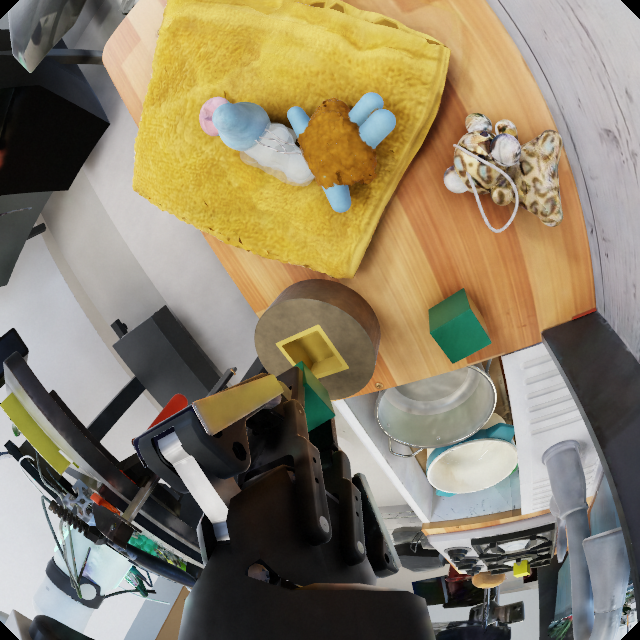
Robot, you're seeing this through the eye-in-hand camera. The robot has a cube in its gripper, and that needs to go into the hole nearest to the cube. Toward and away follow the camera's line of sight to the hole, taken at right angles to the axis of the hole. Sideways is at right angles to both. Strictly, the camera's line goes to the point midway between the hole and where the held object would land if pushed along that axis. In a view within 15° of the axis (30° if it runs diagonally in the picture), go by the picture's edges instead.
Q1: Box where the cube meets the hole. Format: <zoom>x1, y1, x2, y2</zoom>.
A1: <zoom>240, 290, 380, 430</zoom>
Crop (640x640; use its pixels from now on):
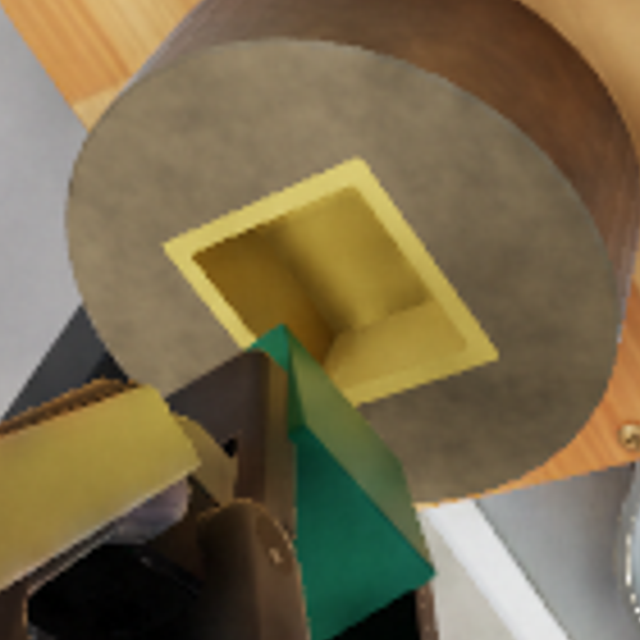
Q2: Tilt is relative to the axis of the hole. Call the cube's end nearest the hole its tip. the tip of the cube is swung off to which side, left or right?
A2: left
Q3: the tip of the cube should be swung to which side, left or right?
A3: right
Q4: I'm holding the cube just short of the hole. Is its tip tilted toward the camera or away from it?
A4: Away from the camera.
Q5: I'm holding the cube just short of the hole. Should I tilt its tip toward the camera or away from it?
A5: Toward the camera.
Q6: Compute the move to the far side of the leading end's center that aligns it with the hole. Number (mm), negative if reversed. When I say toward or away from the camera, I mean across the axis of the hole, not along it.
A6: -10.3
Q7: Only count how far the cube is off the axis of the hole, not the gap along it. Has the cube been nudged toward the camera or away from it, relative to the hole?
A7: Away from it
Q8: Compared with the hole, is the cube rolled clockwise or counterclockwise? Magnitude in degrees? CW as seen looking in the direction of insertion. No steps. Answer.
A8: 2° counterclockwise
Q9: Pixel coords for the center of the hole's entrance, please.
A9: (328, 301)
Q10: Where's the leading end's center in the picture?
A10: (261, 449)
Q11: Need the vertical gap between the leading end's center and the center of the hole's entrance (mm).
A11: 23.3
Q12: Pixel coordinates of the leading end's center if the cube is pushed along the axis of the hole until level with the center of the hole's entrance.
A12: (310, 347)
